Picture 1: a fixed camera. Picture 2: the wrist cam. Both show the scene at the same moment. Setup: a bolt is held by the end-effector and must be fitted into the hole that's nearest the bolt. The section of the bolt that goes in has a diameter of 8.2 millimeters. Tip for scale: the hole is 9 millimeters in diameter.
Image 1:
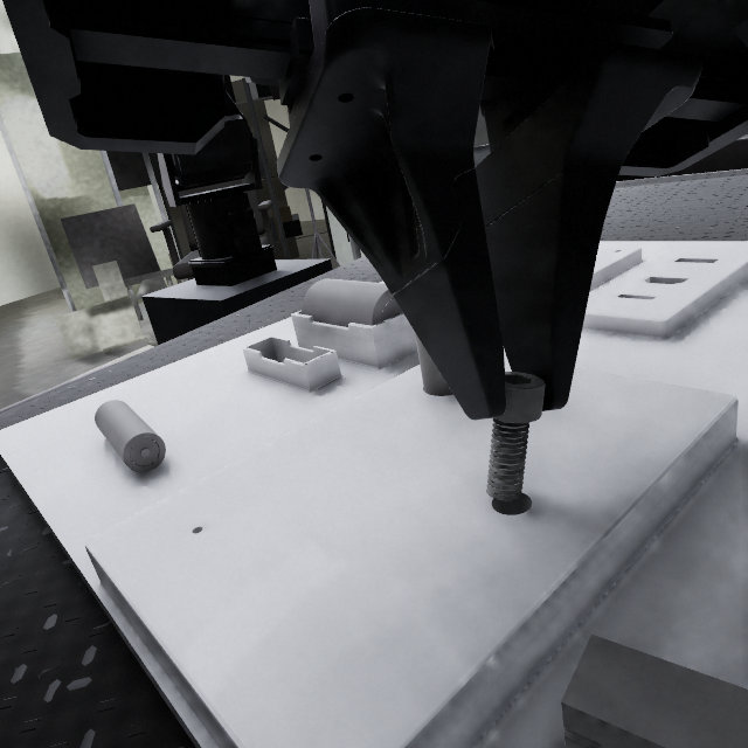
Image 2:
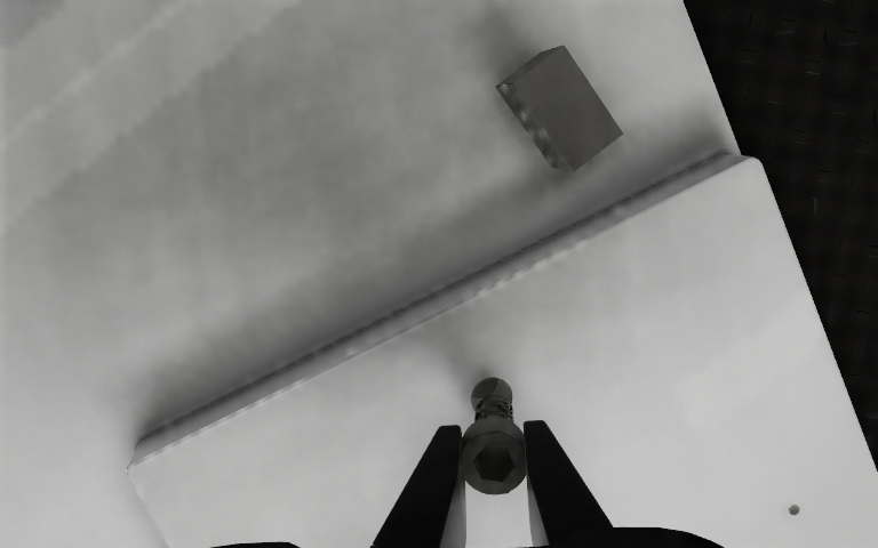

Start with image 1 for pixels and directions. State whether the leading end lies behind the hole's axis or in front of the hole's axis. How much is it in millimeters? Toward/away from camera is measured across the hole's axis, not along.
2.5 mm behind
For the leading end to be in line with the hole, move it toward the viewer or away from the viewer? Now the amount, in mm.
2.5 mm toward
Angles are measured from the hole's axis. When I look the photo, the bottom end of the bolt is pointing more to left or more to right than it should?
left
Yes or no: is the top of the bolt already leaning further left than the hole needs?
no
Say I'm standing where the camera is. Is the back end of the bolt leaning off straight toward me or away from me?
Away
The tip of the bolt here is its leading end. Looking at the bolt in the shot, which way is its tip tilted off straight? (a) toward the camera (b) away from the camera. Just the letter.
a
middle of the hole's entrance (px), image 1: (511, 502)
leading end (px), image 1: (503, 493)
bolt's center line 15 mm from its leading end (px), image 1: (509, 434)
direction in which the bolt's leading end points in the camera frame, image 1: [-0.03, 0.96, 0.29]
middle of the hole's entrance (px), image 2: (491, 397)
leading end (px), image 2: (494, 412)
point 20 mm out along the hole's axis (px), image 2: (513, 428)
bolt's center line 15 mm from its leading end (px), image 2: (494, 437)
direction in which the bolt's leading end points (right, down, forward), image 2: [0.06, -0.18, 0.98]
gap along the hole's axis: 1.1 mm
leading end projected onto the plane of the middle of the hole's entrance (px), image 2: (493, 410)
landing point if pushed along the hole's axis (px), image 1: (504, 496)
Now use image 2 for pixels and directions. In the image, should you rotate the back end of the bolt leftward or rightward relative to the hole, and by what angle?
Rightward, 13°
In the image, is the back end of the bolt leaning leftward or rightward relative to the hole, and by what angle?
Leftward, 13°
